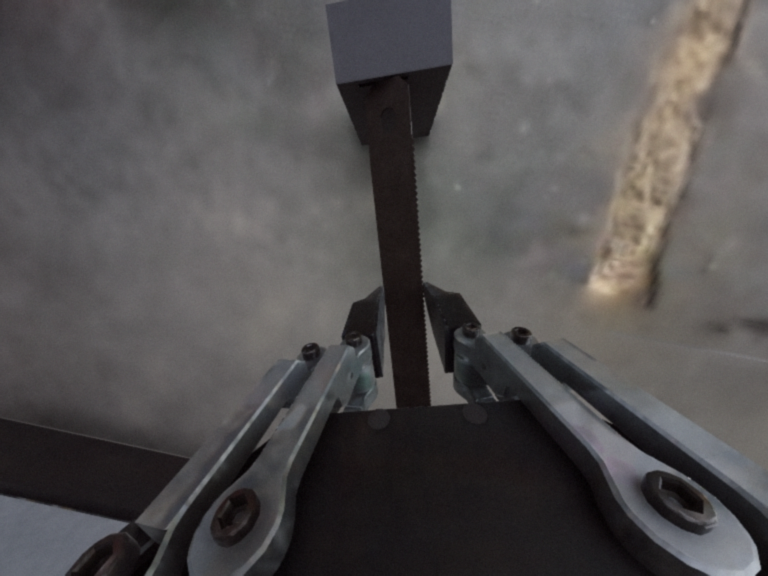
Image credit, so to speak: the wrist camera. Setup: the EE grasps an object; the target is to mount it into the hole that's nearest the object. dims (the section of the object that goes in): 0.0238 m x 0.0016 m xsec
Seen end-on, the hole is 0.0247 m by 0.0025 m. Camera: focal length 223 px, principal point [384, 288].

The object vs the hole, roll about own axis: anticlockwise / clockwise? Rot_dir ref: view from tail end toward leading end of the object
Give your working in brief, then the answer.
Across its leading end, its midline runs from [370, 87] to [401, 75]
Matched to the hole, that would run from [368, 84] to [402, 78]
So it's rolled about 20° anticlockwise
Final answer: Anticlockwise

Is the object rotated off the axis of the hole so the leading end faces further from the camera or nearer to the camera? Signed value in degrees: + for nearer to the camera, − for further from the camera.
0

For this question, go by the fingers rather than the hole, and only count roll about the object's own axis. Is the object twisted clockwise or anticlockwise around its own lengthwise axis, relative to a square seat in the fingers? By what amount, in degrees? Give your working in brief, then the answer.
Across its leading end, its midline runs from [370, 87] to [401, 75]
Square in the fingers, that would run from [368, 84] to [402, 79]
So it's rolled about 21° anticlockwise
Final answer: Anticlockwise, 21°

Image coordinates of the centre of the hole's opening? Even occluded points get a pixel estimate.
[383, 81]

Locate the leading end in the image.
[385, 81]

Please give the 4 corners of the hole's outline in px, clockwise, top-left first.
[358, 84], [408, 75], [408, 79], [359, 87]

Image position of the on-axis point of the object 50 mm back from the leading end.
[394, 190]

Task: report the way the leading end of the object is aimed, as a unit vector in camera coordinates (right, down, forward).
[-0.10, -0.97, -0.24]

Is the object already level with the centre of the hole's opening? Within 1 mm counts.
Yes

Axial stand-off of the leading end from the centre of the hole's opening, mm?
0.3 mm

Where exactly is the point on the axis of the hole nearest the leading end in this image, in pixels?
[383, 82]

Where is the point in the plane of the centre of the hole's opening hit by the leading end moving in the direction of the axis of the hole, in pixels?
[385, 80]

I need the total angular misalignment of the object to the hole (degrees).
0°
